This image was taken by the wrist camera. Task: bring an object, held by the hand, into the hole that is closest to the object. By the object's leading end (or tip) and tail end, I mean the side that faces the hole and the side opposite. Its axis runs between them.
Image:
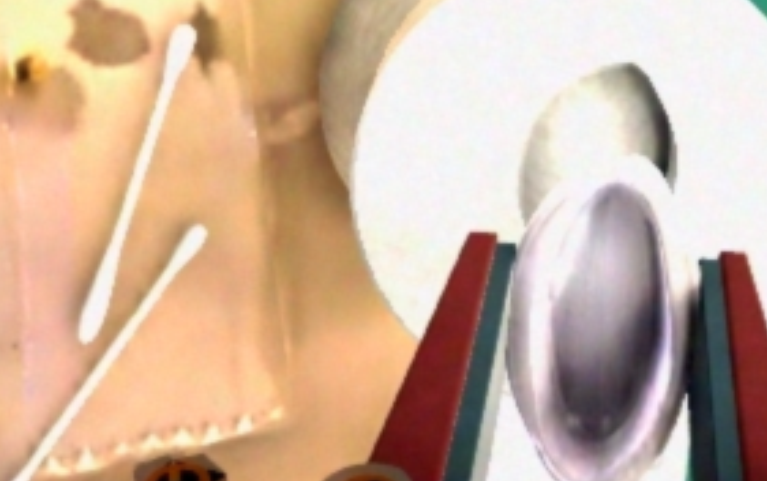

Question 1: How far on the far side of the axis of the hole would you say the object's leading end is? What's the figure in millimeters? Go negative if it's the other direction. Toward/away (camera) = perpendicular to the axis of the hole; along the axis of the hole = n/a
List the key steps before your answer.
Leading end at [603, 300], hole at [597, 187]
Gap along the axis ≈ 40.9 mm
Pushed straight in, it lands at [586, 214]
Its miss has a component of 23.4 px away from the camera
Scale that way ≈ 5.09 px/mm
Offset = 23.4 / 5.09 = 4.6 mm
=> 4.6
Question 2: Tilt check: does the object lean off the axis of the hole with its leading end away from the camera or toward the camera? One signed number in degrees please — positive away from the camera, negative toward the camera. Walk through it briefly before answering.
If it were straight, the object would be seen about 23° from end-on
It's seen about 16° from end-on
Its tail end leans 23 - 16 = 7° toward the camera, so its leading end points away from the camera
=> 7
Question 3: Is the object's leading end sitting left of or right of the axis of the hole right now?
left
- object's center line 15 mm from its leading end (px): [602, 329]
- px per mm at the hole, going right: 5.4
